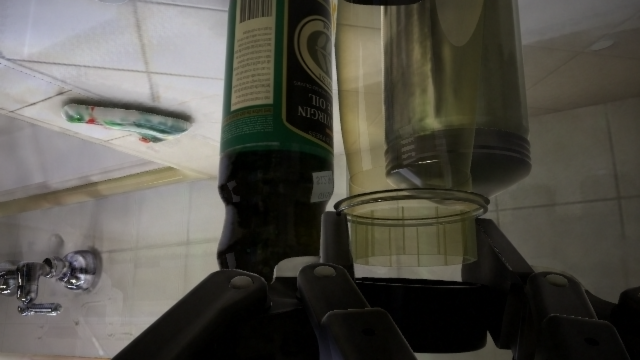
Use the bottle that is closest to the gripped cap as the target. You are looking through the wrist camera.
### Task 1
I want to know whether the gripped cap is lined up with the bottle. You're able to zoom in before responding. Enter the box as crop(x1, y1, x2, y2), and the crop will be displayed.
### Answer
crop(300, 130, 530, 360)
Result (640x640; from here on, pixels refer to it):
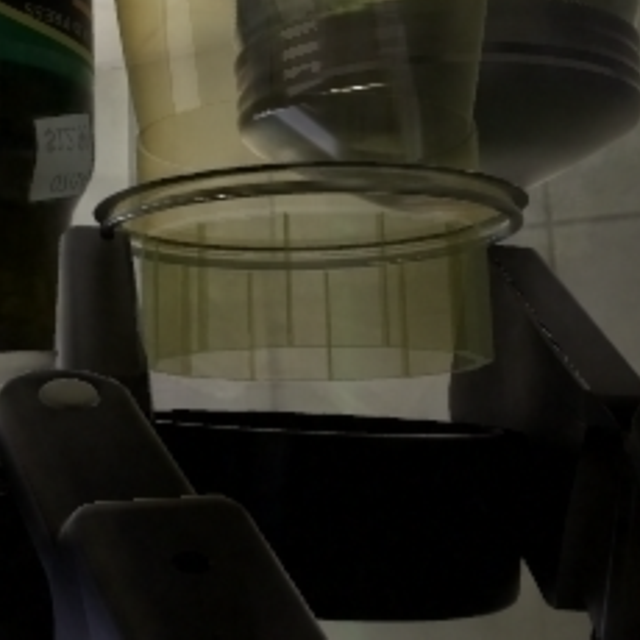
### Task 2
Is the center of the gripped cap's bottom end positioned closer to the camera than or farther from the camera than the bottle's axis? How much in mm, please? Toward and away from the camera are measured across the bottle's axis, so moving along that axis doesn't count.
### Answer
Hard to tell from this view: somewhere between 9.0 mm closer and 2.0 mm farther. A closer look or another angle would help.
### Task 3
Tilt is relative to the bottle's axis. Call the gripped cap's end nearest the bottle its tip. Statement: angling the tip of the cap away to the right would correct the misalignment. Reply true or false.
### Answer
false
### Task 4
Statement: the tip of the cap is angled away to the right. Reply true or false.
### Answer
true
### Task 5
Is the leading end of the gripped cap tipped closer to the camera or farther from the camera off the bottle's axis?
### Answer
Closer
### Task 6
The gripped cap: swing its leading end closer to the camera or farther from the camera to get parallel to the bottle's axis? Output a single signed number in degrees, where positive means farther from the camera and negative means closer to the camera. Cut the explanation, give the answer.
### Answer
7
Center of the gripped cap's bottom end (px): (313, 420)
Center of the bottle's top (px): (312, 366)
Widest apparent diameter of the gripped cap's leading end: 417 px
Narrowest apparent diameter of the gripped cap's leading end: 21 px
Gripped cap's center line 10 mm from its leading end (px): (311, 523)
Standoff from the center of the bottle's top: 5.3 mm
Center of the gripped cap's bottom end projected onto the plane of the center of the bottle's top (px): (311, 366)
